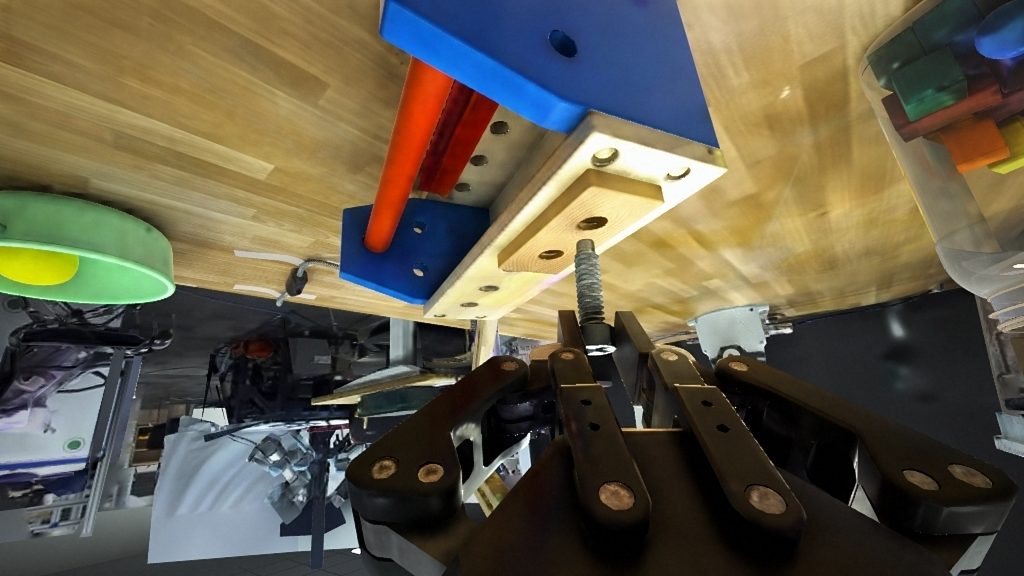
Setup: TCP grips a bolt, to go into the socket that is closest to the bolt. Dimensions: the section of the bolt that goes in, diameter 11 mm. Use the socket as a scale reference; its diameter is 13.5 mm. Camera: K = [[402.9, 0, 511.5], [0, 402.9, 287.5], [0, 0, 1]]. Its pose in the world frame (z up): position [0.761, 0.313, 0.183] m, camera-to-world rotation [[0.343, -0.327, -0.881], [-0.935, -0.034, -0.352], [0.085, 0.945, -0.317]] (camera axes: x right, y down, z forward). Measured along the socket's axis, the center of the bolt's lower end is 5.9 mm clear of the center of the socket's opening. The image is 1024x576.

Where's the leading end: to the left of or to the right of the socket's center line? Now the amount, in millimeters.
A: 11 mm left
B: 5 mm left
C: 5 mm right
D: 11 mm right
B
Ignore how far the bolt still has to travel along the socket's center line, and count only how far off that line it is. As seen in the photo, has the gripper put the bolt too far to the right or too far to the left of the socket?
It has put it too far to the left.
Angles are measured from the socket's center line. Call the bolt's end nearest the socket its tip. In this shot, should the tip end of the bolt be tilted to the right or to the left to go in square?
It should be tilted to the left.
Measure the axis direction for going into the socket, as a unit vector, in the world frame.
[0.00, 0.00, -1.00]
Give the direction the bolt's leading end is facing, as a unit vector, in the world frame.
[-0.01, -0.08, -1.00]
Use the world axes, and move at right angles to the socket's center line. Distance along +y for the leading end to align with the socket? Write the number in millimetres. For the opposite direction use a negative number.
-1
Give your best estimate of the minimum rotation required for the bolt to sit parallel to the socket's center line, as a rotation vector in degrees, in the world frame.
[5, -1, 0]
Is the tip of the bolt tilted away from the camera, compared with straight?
Yes
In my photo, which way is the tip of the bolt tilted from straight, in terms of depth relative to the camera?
Away from the camera
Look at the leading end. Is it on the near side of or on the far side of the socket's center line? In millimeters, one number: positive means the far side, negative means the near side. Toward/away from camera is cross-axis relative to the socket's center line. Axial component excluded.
5
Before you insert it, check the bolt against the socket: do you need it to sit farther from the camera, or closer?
Closer
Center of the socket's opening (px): (593, 223)
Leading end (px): (584, 242)
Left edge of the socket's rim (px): (577, 226)
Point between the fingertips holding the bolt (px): (593, 331)
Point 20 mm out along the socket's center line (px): (599, 264)
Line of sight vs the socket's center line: 64 degrees
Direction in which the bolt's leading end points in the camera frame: [-0.02, -0.93, 0.36]
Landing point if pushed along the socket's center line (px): (583, 230)
